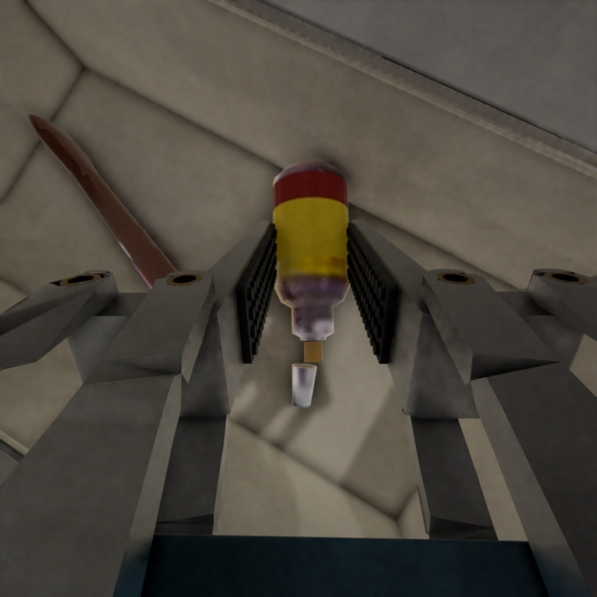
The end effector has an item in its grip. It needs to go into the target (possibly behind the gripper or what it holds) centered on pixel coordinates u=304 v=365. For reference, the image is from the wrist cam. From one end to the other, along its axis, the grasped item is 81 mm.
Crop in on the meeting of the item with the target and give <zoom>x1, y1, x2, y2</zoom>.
<zoom>250, 280, 370, 400</zoom>
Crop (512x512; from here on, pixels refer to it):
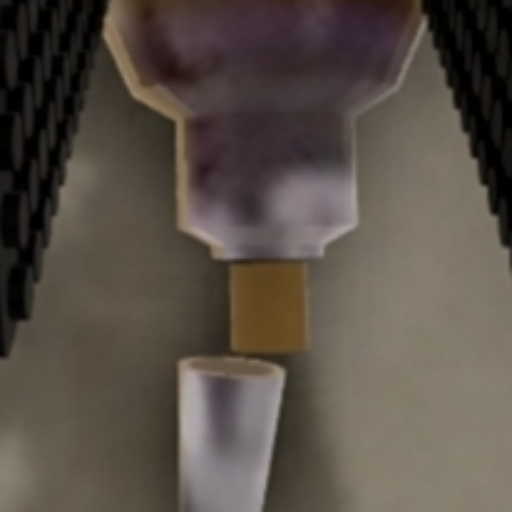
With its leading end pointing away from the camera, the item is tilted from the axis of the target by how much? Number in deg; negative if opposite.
-4
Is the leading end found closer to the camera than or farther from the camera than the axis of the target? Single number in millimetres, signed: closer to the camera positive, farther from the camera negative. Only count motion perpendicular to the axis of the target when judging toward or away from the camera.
4.3
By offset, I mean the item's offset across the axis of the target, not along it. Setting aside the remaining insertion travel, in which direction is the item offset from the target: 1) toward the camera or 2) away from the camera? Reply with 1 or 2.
1
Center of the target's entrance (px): (231, 367)
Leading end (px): (270, 349)
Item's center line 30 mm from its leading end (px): (263, 43)
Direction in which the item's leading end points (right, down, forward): [0.02, 0.99, -0.12]
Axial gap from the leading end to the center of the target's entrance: 2.8 mm
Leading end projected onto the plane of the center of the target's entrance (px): (267, 378)
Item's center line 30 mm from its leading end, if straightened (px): (294, 41)
